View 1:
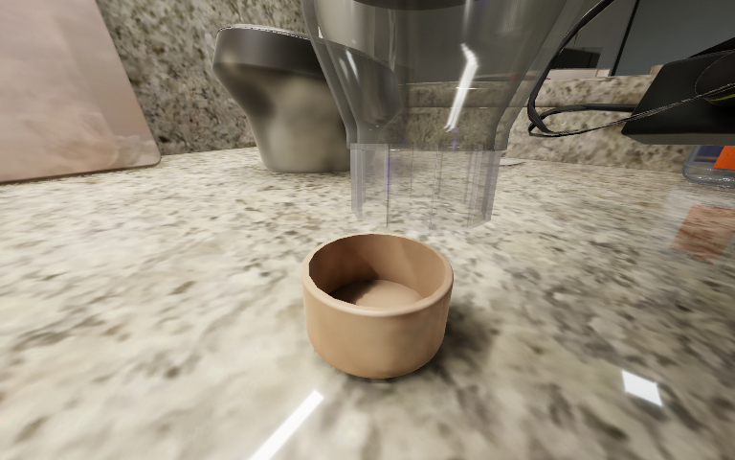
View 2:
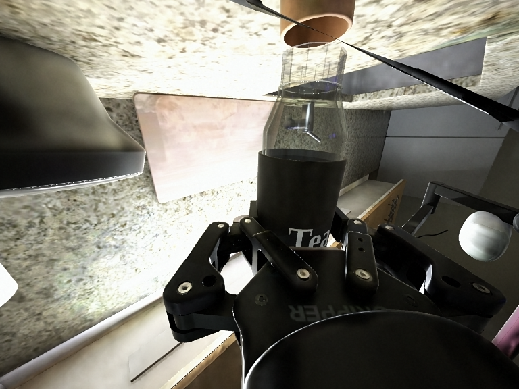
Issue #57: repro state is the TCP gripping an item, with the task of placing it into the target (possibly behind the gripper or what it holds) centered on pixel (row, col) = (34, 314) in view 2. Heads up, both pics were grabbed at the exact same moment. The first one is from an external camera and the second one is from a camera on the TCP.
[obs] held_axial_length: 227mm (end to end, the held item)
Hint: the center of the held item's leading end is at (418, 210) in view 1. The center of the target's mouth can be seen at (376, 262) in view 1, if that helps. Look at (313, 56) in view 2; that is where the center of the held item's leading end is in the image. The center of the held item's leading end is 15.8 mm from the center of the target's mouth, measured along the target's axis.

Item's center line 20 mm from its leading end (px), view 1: (422, 141)
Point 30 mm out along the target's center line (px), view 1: (379, 165)
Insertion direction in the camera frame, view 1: [-0.01, 0.91, 0.41]
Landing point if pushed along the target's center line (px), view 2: (315, 24)
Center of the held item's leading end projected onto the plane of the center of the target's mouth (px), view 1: (413, 255)
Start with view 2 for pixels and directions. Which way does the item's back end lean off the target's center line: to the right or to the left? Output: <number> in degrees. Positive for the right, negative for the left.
-5
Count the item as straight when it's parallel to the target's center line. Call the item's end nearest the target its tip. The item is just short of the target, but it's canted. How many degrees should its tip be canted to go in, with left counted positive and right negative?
+5°
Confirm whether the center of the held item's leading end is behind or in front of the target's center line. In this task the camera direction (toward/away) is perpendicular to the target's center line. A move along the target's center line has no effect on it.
In front
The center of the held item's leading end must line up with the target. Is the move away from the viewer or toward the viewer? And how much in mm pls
13.2 mm away
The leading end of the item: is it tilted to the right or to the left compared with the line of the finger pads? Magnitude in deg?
1 degree right
